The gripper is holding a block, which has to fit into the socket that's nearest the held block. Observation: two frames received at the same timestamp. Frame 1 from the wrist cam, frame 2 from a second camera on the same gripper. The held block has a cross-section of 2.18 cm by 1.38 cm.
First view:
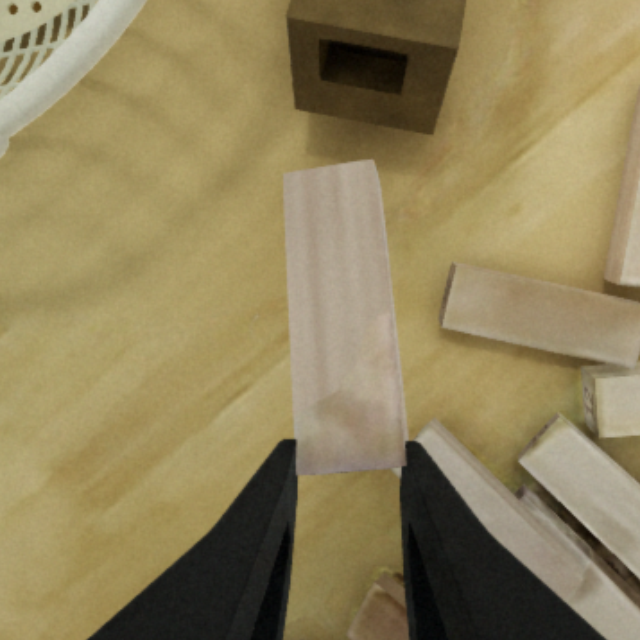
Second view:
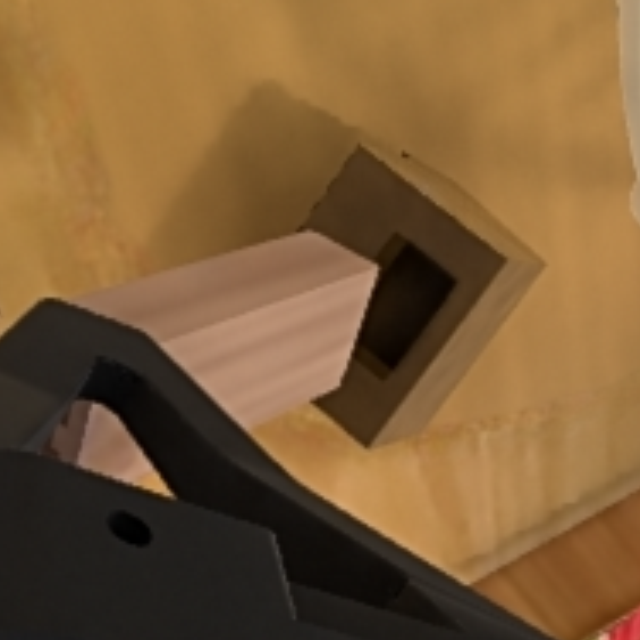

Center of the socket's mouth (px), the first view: [361, 68]
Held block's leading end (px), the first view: [333, 178]
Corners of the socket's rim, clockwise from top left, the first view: [318, 37], [408, 54], [401, 95], [319, 80]
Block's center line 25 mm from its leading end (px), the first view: [341, 276]
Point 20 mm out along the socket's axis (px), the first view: [347, 128]
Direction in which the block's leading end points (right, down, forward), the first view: [-0.09, -0.94, 0.32]
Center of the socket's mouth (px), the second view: [389, 306]
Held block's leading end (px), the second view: [325, 308]
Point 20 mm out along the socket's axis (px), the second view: [353, 307]
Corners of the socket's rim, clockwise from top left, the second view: [395, 229], [460, 280], [384, 383], [321, 331]
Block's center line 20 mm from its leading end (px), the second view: [254, 335]
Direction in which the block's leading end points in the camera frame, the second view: [0.55, -0.18, 0.82]
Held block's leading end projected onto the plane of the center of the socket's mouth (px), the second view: [392, 306]
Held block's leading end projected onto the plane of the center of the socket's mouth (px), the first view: [360, 66]

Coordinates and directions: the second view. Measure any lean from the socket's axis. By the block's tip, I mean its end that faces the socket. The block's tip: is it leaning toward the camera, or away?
toward

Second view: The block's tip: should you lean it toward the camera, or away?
away

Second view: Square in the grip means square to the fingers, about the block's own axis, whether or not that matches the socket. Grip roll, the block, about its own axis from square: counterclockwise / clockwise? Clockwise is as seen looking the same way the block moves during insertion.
Counterclockwise

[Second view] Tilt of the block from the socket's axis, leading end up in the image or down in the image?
Up

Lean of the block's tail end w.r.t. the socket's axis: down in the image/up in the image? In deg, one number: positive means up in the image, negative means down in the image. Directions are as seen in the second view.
-10.3

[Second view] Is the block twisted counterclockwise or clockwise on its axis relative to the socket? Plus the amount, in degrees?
Counterclockwise, 12.3 degrees

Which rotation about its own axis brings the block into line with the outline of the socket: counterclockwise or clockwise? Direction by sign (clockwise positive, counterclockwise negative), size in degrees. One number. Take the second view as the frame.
+12.3

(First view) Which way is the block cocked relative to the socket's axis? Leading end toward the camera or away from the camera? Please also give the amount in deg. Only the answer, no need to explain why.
Toward, 1.0 degrees
